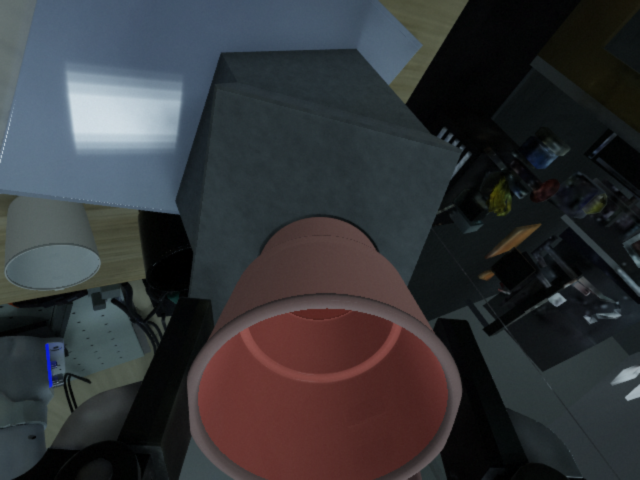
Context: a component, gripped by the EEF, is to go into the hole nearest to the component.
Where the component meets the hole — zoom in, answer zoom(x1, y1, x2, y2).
zoom(190, 110, 510, 430)
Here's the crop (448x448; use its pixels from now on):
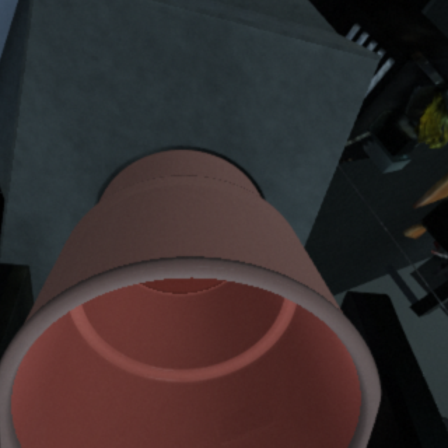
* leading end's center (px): [180, 226]
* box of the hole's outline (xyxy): [90, 145, 270, 303]
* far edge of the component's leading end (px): [181, 295]
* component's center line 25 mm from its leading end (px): [182, 279]
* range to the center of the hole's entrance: 14.7 cm
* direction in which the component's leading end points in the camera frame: [-0.02, -0.41, 0.91]
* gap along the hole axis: 3 mm
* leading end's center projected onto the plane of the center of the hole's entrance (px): [180, 221]
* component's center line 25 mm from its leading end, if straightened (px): [181, 278]
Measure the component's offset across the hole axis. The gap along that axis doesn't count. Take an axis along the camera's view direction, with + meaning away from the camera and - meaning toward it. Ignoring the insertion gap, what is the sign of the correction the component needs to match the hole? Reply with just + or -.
+
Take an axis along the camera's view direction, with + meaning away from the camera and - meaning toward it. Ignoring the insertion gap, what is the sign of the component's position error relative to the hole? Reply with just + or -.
-
